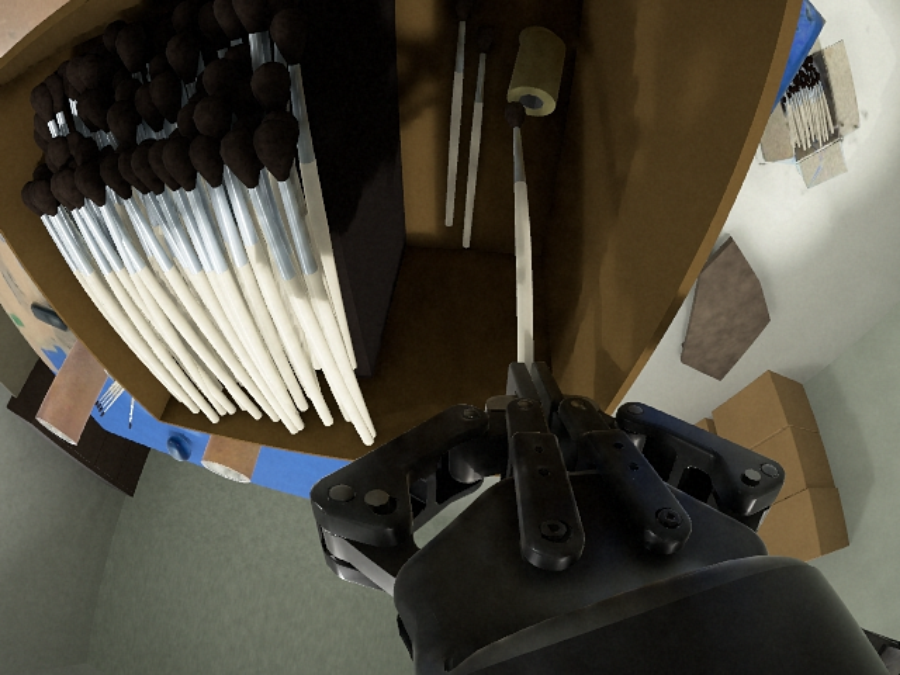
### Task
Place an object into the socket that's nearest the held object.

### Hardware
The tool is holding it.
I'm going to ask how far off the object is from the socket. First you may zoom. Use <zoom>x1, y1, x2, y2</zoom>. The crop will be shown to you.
<zoom>440, 40, 590, 190</zoom>
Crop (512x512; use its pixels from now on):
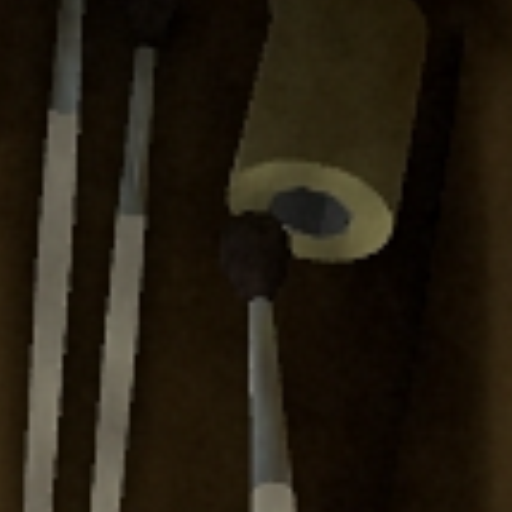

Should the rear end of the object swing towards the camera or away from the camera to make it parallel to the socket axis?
away

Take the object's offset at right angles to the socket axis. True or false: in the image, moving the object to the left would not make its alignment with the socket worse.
False

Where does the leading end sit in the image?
[252, 222]

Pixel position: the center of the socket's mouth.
[310, 213]

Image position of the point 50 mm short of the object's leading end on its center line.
[269, 450]

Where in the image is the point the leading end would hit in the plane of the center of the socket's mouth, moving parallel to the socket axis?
[256, 206]

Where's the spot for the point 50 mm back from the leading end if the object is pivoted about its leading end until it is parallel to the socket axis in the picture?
[193, 467]
